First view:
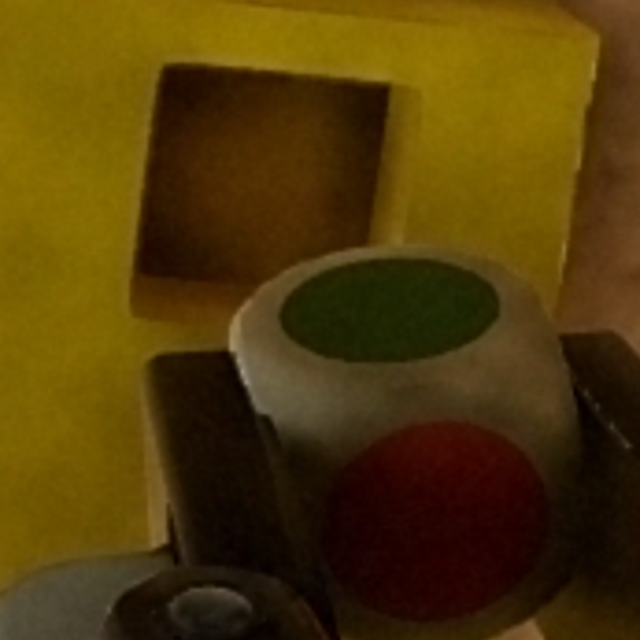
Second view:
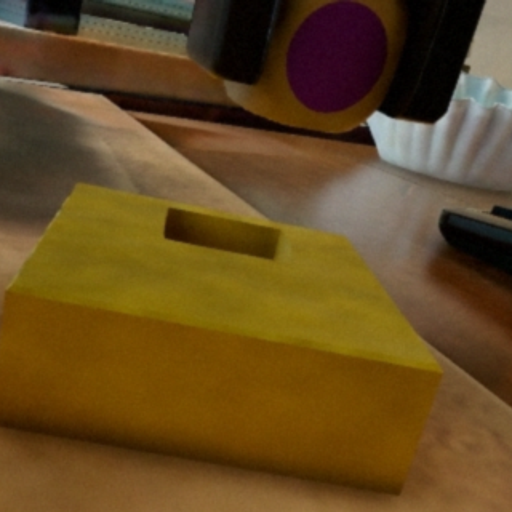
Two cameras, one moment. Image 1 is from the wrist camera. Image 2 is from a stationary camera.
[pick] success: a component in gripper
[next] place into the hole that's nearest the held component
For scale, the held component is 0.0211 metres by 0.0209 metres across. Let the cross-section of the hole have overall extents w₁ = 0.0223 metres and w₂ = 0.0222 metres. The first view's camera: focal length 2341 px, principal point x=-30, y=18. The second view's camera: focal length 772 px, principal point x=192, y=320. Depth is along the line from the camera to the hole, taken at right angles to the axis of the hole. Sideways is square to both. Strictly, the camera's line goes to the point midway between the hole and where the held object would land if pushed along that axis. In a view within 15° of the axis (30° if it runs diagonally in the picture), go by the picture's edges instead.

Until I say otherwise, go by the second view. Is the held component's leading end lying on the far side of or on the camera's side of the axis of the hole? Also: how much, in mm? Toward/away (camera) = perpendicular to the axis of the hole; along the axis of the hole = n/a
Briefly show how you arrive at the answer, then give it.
The second view: leading end at x=289, y=111, hole at x=227, y=233
The first view: leading end at x=370, y=370, hole at x=275, y=203
Let g be the gap along the axis, d the offset away from the second view's camera, and s the offset to the right in the second view
s ≈ 5.3 mm
In the second view it looks 20.6 mm out along the axis: 0.97 g + 0.24 d = 20.6
In the first view it looks 14.1 mm out along the axis: 0.31 g - 0.71 d + 0.64 s = 14.1
Solving: g = 22.5 mm, d = -5.2 mm
So: Camera's side, 5.2 mm
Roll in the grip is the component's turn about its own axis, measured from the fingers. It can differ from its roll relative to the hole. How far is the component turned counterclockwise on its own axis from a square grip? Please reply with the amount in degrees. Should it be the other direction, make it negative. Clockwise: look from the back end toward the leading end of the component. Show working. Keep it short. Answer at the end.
Across its leading end, its midline runs from x=228, y=100 to x=348, y=121
Square in the fingers, that would run from x=226, y=98 to x=350, y=123
So it's rolled about 6° counterclockwise
So: 6
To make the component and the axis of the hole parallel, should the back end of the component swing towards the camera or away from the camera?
Away
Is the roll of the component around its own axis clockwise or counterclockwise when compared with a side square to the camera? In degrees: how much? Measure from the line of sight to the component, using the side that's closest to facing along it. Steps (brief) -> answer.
Across its leading end, its midline runs from x=228, y=100 to x=348, y=121
Square to the camera, that would run from x=226, y=93 to x=353, y=129
So it's rolled about 24° counterclockwise
So: Counterclockwise, 24 degrees
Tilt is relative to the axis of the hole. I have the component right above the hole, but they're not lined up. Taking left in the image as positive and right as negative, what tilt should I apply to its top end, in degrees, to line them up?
3°
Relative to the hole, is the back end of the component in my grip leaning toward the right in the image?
Yes
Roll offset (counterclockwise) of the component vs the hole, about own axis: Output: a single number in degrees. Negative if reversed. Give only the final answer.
15
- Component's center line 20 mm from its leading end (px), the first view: x=429, y=512
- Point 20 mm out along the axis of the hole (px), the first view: x=314, y=276
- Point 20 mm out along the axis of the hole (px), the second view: x=254, y=117
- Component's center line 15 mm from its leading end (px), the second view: x=319, y=11
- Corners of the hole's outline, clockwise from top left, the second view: x=166, y=206, x=282, y=229, x=298, y=265, x=163, y=238
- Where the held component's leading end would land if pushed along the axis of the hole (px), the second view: x=256, y=248
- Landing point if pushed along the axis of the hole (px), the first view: x=320, y=277
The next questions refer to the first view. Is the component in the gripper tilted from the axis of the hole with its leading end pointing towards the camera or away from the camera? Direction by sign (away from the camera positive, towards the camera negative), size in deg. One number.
-7
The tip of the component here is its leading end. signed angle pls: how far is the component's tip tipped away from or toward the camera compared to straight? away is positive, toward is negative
-7°
